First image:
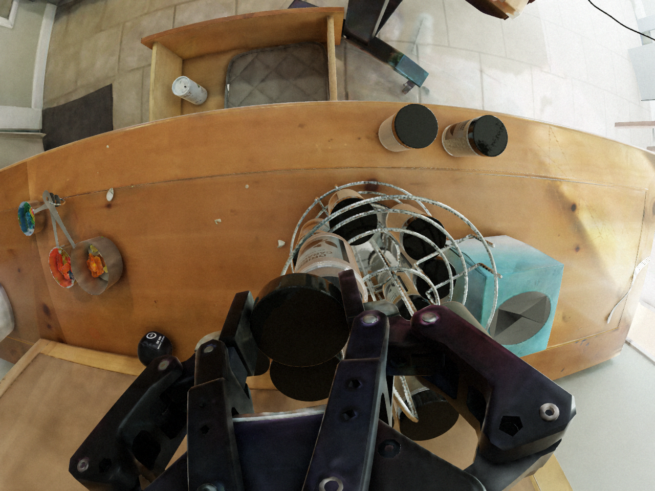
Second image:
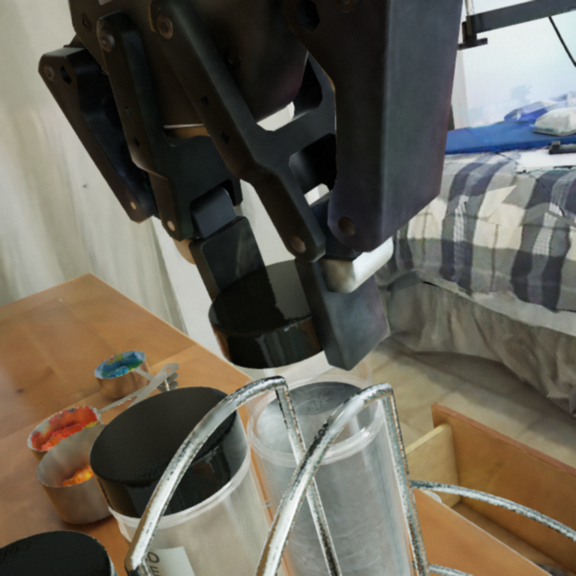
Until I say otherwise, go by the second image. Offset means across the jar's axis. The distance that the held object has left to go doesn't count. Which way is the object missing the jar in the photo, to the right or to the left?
It's missing it to the left.

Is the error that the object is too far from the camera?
Yes

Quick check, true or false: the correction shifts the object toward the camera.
True

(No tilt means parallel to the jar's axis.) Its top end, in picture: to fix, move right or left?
right

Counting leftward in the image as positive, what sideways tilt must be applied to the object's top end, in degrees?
-4°

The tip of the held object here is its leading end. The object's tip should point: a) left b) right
a

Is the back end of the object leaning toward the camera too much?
Yes

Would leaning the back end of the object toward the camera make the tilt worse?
Yes
